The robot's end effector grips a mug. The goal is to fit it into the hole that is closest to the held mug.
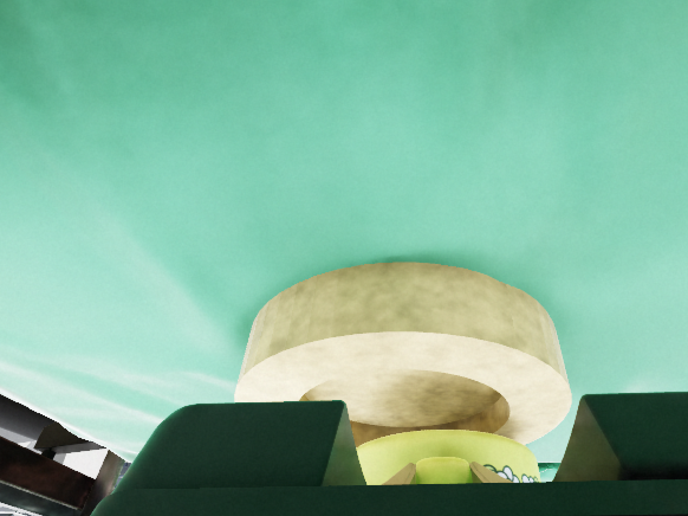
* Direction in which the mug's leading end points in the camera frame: [0.00, -0.75, 0.66]
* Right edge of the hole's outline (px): (509, 416)
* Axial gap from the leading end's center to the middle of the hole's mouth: 12.1 mm
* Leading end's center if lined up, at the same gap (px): (403, 447)
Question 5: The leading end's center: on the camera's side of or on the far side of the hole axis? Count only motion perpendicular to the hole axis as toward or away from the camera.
Far side
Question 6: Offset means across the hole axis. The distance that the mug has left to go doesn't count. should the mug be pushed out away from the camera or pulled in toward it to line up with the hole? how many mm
pulled in toward the camera, 20.6 mm
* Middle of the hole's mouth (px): (403, 417)
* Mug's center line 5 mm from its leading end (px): (439, 474)
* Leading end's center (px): (439, 462)
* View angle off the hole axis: 69 degrees
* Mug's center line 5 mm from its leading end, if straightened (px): (439, 474)
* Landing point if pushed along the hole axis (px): (437, 434)
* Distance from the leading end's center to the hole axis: 25.6 mm
